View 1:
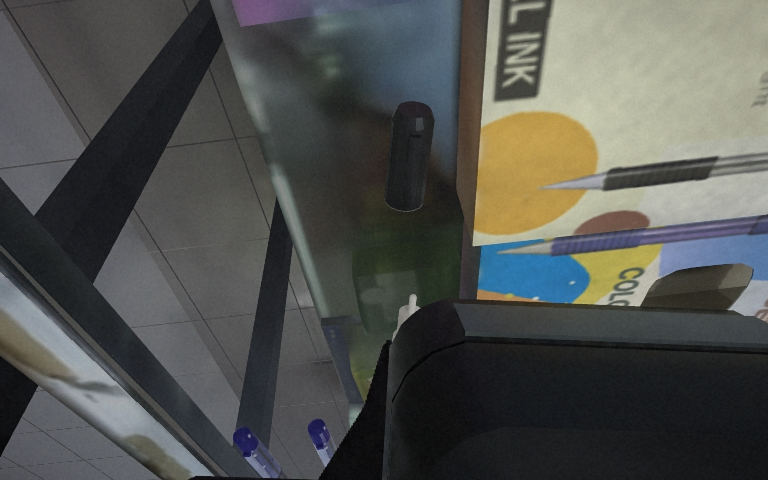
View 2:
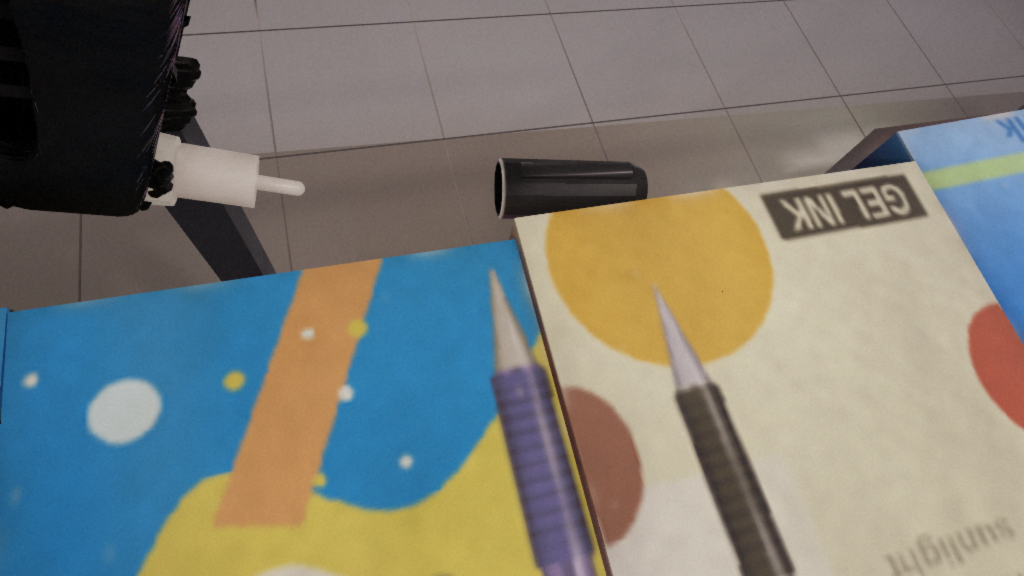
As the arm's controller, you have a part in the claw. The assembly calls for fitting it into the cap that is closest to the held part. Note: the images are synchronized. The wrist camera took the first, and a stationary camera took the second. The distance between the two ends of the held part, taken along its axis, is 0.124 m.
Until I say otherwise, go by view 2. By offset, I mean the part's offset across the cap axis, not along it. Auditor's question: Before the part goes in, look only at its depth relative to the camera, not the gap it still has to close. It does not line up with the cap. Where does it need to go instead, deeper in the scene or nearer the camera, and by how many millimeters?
Deeper in the scene, 9 mm
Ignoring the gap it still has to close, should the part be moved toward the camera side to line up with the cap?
No
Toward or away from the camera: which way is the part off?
Toward the camera
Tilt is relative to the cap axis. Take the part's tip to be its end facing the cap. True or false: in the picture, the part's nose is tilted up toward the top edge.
False
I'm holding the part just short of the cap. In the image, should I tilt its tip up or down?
Up
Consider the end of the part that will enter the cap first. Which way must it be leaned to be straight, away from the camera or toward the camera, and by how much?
Toward the camera, 12°
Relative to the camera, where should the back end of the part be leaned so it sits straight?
Away from the camera
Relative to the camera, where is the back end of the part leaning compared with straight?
Toward the camera
